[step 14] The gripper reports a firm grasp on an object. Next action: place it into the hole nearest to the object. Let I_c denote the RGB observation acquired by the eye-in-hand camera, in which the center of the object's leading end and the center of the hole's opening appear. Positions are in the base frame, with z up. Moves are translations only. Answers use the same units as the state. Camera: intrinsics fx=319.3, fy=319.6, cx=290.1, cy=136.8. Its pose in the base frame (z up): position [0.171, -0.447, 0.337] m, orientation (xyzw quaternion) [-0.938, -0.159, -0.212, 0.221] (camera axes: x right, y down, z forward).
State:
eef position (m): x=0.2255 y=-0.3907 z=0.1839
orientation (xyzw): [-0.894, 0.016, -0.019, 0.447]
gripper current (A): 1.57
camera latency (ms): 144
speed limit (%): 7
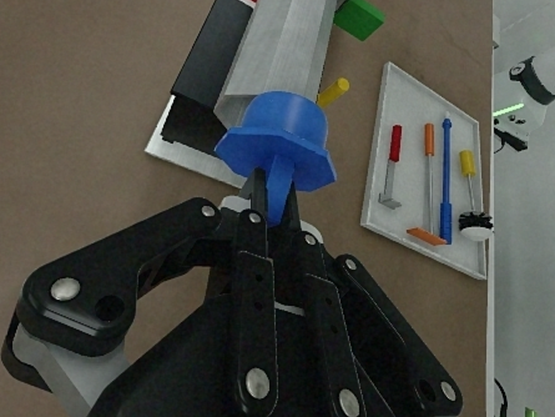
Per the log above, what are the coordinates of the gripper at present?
x=0.2255 y=-0.3907 z=0.1839
